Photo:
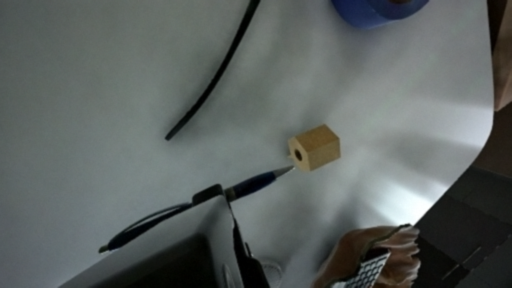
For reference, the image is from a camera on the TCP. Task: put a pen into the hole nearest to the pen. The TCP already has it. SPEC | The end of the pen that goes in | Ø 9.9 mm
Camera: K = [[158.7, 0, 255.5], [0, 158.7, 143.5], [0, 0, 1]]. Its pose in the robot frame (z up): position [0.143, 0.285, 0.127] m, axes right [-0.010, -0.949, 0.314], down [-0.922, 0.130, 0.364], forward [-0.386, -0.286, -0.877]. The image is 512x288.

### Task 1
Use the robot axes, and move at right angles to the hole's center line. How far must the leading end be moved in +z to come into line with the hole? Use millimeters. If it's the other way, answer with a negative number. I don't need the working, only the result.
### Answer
-3.1
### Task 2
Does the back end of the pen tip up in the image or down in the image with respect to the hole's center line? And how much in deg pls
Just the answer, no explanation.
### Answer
1° up
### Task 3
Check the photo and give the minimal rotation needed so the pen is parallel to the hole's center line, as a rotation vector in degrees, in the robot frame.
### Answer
[-1, 0, 2]
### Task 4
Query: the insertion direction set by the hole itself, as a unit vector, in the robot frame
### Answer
[0.26, -0.96, 0.00]
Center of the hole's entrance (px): (298, 154)
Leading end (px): (293, 166)
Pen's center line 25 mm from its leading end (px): (266, 178)
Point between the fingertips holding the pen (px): (211, 198)
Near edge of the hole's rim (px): (300, 153)
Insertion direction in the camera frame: [0.91, -0.37, 0.17]
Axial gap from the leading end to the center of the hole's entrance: 7.1 mm
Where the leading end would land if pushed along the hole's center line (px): (301, 163)
